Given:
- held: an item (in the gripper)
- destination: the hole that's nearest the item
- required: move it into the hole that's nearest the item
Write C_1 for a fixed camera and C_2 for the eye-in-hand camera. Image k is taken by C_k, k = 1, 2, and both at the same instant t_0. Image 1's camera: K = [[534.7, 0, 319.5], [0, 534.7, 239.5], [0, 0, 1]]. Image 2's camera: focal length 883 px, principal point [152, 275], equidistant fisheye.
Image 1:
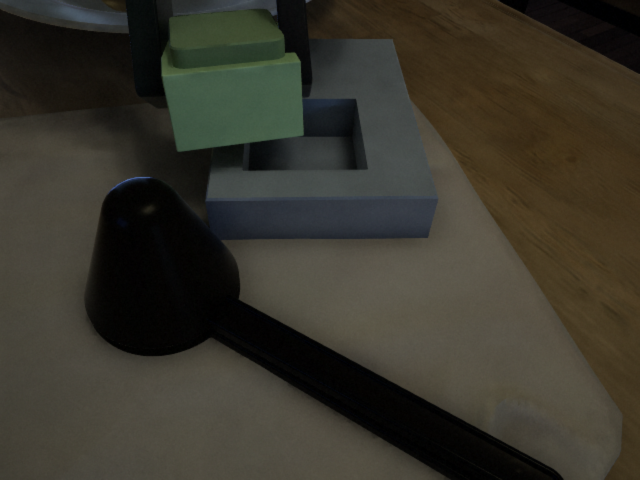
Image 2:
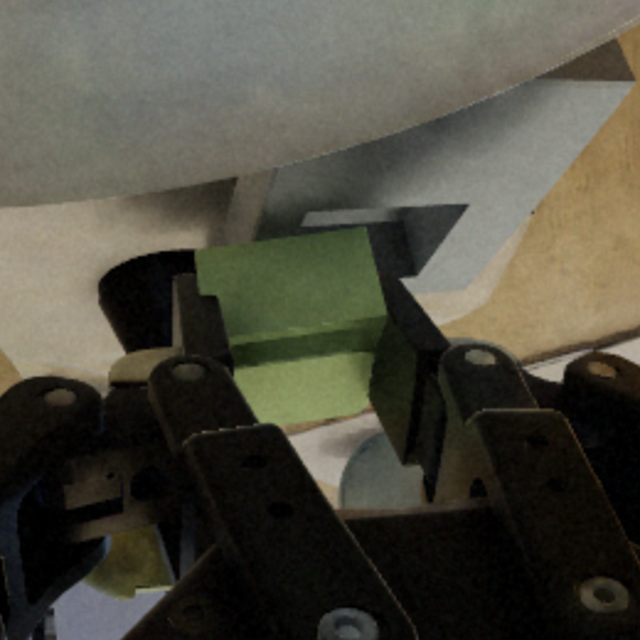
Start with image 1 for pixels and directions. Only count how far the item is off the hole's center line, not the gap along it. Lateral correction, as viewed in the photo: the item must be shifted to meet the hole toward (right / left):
Right
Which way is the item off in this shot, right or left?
It's off to the left.
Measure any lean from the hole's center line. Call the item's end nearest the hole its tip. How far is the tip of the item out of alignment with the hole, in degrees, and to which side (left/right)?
2 degrees, right
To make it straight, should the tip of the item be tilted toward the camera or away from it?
The tip should be tilted 10° away from the camera.
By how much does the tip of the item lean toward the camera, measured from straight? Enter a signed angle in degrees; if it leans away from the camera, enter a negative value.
10°
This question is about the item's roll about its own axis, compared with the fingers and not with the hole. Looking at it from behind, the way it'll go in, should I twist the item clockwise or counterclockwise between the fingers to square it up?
clockwise
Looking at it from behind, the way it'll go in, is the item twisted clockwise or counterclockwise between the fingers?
counterclockwise
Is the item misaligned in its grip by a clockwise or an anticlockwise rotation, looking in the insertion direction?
Anticlockwise
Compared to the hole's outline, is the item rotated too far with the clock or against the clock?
against
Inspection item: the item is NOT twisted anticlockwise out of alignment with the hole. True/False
False
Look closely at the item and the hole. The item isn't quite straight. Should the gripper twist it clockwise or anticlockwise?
clockwise
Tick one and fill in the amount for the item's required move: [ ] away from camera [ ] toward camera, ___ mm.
Away from camera, 0.8 mm
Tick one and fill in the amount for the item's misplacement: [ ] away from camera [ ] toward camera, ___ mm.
Toward camera, 0.8 mm
